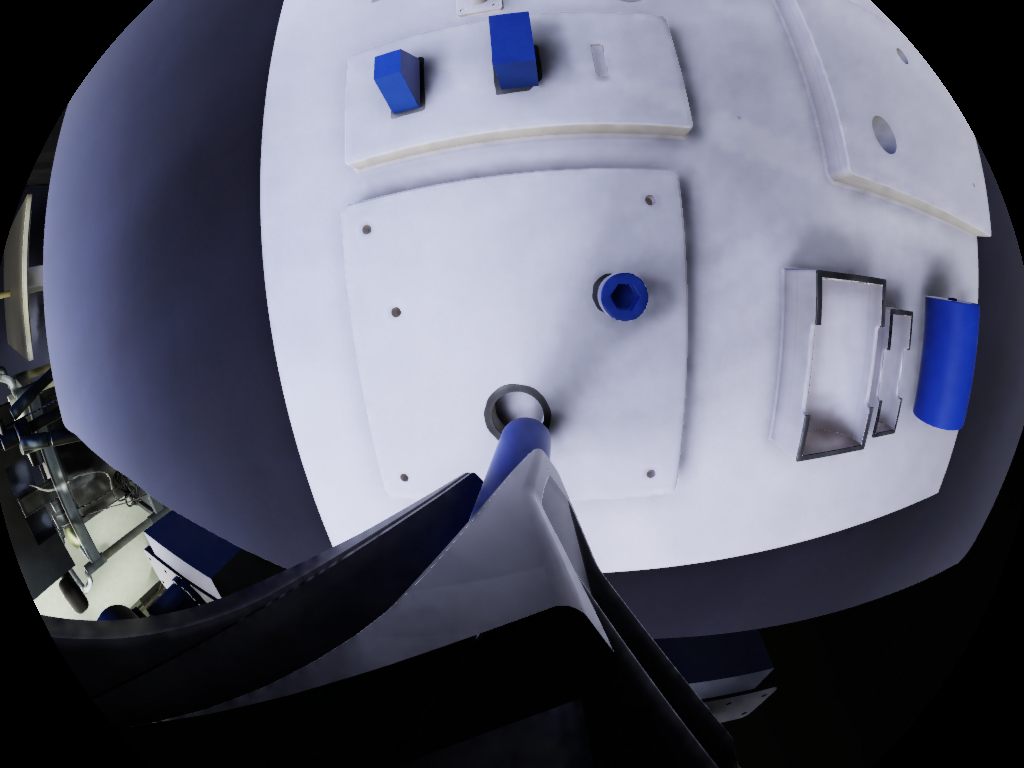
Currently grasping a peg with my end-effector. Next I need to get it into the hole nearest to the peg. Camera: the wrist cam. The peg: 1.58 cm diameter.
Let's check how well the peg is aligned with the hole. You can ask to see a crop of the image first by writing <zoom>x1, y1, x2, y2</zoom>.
<zoom>460, 370, 580, 490</zoom>
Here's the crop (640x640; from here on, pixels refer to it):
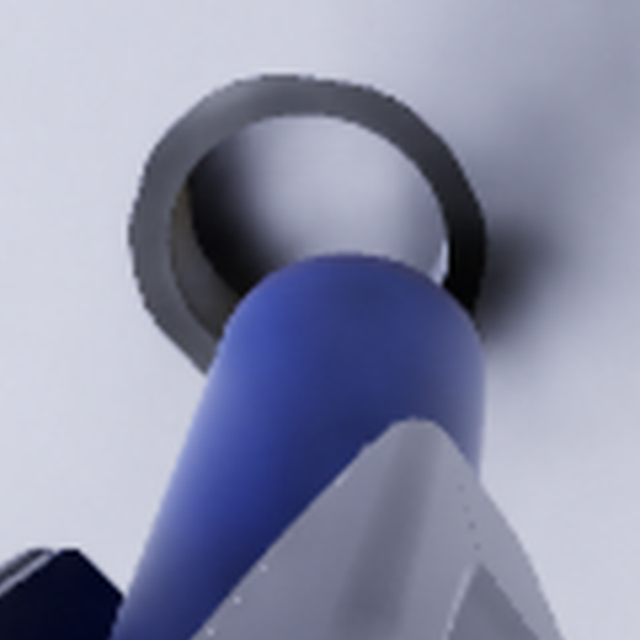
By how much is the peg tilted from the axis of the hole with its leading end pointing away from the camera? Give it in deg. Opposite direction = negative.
0
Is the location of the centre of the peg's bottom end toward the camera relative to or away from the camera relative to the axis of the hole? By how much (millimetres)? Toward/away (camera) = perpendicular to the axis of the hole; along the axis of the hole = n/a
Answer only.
Away, 4.4 mm
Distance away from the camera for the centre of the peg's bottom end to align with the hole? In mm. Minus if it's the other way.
-4.4
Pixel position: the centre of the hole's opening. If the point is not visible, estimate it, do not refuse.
(306, 249)
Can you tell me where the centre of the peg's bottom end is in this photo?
(352, 374)
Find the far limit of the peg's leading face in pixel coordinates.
(324, 488)
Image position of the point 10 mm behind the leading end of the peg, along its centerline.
(335, 453)
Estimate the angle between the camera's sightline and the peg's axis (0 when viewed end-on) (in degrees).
26°
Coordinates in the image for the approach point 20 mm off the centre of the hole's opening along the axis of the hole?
(267, 390)
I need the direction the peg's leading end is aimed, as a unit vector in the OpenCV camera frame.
[0.13, -0.28, 0.95]
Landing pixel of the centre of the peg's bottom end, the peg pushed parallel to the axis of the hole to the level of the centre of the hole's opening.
(361, 330)
